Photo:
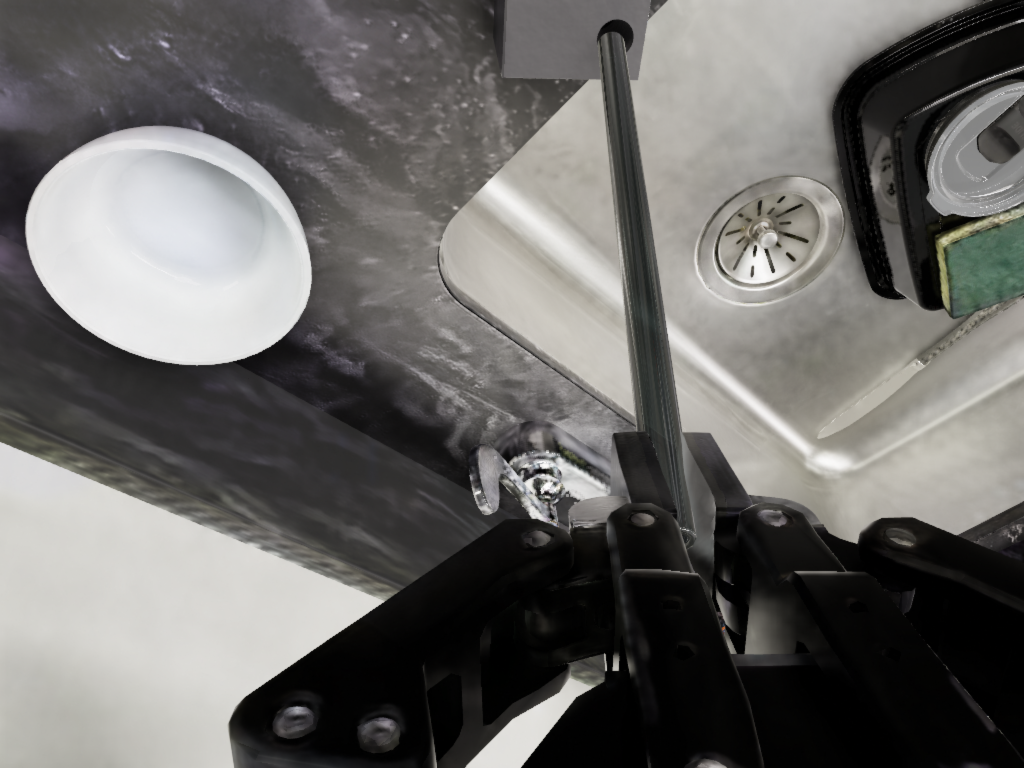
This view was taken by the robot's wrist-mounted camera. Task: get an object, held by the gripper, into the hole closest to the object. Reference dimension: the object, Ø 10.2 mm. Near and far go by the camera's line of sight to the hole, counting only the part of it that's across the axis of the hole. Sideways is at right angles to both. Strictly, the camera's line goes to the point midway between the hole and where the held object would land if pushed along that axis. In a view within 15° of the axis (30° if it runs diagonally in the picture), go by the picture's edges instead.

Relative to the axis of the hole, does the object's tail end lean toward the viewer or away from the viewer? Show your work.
Leading end at (611, 45)
50 mm back along its center line: (619, 115)
If it were straight, that would be at (638, 96)
The difference has a component of 6.8 px away from the viewer
At about 2.75 px/mm, that's 6.8 / 2.75 = 2.5 mm
Its tail end leans asin(2.5 / 50) = 3° that way, so its leading end points toward the viewer
So: away

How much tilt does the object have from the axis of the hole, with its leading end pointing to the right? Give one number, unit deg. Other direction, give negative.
10

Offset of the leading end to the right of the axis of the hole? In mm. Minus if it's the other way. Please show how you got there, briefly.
Leading end at (611, 45), hole at (615, 39)
Gap along the axis ≈ 6.1 mm
Pushed straight in, it lands at (608, 39)
Its miss has a component of 6.5 px to the left
Scale that way ≈ 2.74 px/mm
Offset = 6.5 / 2.74 = 2.4 mm
So: -2.4
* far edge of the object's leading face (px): (617, 56)
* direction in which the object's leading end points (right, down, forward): [0.02, -0.76, 0.65]
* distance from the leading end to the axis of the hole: 2.8 mm
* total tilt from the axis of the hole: 10°
